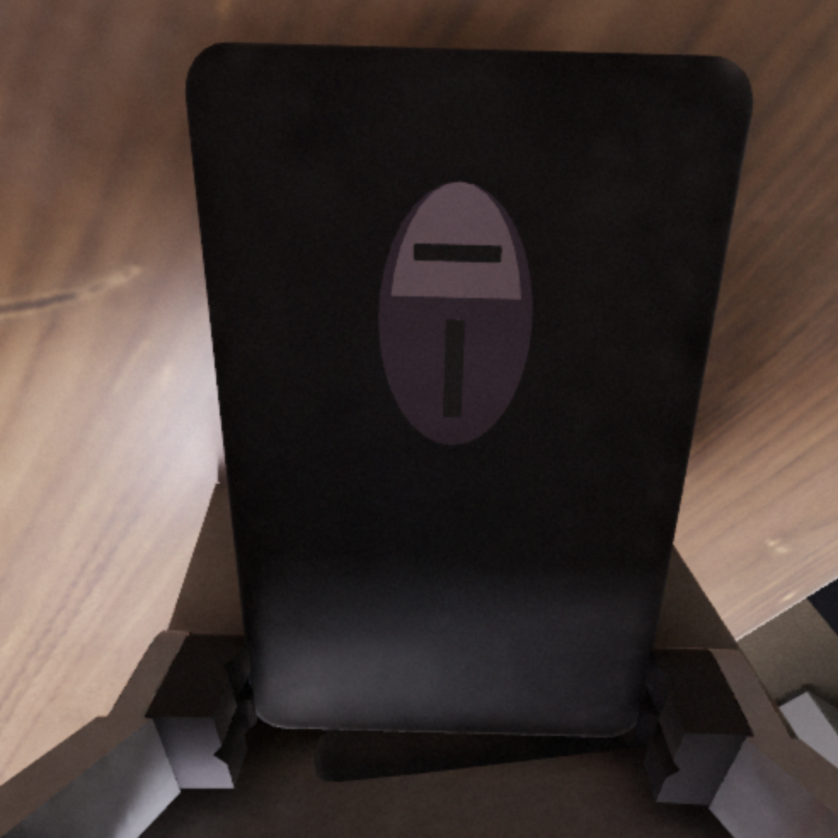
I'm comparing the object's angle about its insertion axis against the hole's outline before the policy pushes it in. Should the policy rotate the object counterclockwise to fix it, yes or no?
Yes.

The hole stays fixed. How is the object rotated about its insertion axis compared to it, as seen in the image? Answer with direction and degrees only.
clockwise 8 degrees

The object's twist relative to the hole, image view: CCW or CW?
CW

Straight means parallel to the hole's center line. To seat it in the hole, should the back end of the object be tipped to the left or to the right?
right

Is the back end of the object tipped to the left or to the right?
left

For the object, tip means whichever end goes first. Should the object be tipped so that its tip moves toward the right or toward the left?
Its tip should move toward the left.

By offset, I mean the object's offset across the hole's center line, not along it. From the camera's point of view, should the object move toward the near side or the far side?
Toward the far side.

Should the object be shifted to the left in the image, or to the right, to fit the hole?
It should be shifted to the right.

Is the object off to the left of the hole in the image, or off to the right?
It's off to the left.

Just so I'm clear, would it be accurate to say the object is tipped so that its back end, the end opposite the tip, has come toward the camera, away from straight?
No

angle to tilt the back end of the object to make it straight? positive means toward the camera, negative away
+17°
